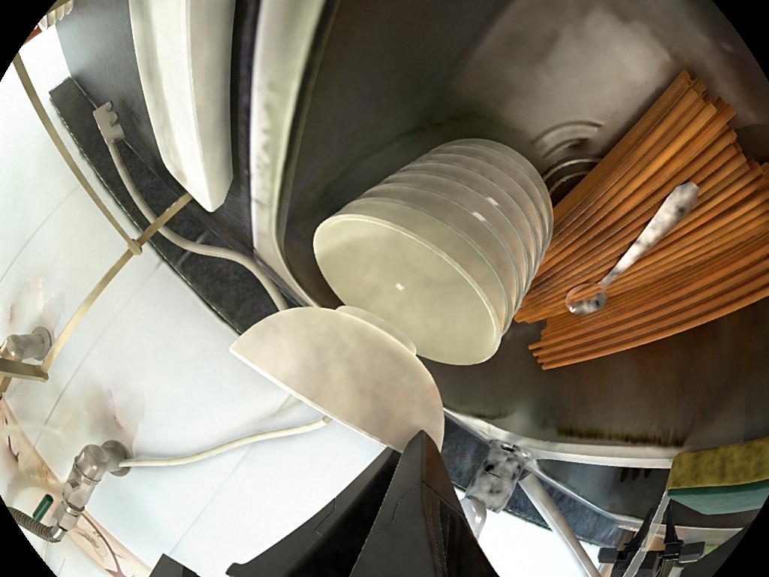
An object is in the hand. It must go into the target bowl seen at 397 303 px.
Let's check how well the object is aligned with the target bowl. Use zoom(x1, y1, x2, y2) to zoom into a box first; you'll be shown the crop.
zoom(230, 120, 600, 490)
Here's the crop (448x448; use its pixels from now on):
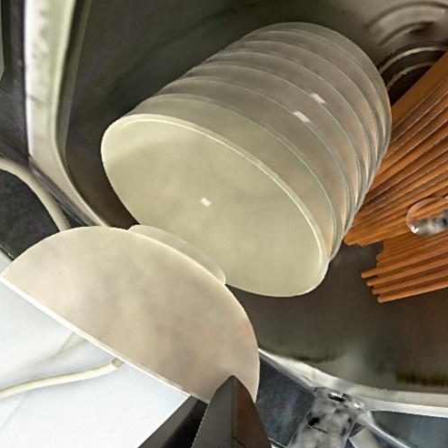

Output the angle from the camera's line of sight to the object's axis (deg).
72°

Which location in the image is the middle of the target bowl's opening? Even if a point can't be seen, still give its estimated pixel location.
(202, 221)

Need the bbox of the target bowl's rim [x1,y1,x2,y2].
[104, 122, 320, 293]

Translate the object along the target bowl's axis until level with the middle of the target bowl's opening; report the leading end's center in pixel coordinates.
(196, 228)

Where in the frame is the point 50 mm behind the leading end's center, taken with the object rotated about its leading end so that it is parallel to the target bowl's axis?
(110, 350)

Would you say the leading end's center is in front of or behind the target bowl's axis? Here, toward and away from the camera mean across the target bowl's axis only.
behind

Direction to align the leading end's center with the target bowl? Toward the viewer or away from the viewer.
toward

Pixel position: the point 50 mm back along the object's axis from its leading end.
(119, 356)

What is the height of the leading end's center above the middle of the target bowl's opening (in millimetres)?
17.8 mm

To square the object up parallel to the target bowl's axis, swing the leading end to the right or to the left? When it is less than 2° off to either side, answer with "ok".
right

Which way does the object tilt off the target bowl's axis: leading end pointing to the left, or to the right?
left

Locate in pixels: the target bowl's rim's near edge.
(246, 158)

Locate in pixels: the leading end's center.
(175, 258)
